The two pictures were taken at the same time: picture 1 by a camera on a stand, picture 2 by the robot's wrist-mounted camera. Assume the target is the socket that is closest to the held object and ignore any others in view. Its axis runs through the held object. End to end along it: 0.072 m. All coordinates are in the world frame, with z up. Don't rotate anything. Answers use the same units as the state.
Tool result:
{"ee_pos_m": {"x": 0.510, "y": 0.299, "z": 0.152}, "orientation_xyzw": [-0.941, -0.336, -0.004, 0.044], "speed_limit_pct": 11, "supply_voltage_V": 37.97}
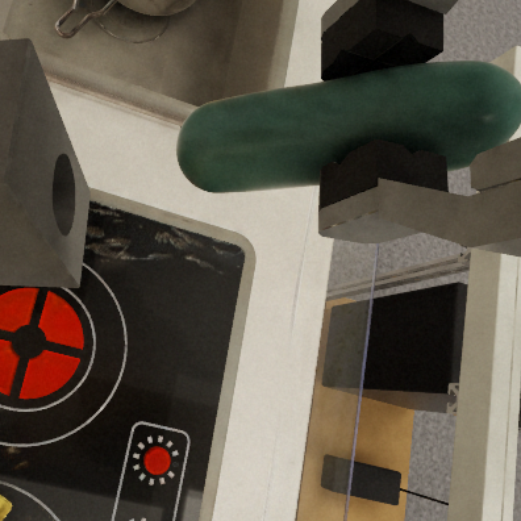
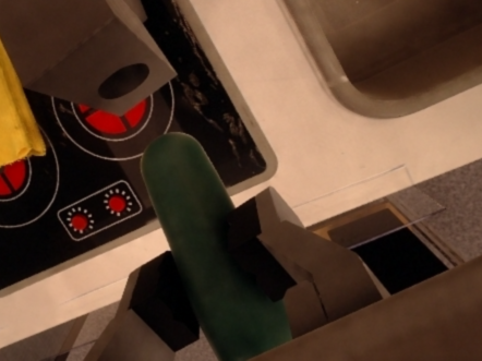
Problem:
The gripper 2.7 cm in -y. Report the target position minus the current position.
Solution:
{"x": 0.000, "y": -0.027, "z": 0.000}
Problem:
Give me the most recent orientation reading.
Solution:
[-0.941, -0.336, -0.004, 0.044]
